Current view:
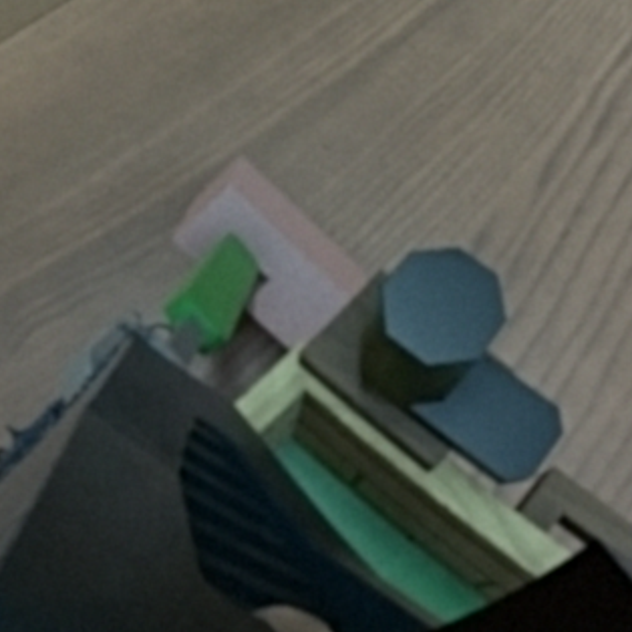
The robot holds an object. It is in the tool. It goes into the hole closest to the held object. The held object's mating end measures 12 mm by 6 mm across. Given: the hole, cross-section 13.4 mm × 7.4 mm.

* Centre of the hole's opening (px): (242, 272)
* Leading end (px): (237, 254)
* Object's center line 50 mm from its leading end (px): (204, 309)
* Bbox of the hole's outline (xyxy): [214, 245, 270, 298]
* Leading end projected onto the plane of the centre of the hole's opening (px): (238, 250)
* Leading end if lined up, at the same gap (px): (241, 276)

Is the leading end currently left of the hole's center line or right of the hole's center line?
Left

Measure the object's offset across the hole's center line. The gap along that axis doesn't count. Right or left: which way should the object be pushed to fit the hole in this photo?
It should be pushed to the right.

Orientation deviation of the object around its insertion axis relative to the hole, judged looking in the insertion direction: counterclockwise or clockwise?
clockwise

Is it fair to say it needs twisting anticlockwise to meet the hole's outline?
Yes

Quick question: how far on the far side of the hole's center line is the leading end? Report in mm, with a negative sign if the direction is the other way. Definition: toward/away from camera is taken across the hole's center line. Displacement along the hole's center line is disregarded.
-5.7

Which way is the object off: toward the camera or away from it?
Toward the camera, 5.7 mm.

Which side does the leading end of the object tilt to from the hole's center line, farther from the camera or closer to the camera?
Farther

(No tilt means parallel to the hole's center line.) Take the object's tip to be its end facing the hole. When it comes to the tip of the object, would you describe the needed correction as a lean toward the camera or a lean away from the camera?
Toward

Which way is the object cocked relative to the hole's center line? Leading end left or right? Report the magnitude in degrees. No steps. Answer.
Right, 4°

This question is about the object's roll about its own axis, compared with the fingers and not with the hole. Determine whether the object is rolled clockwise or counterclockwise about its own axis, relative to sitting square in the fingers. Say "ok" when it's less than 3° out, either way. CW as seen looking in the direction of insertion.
Clockwise
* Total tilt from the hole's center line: 5°
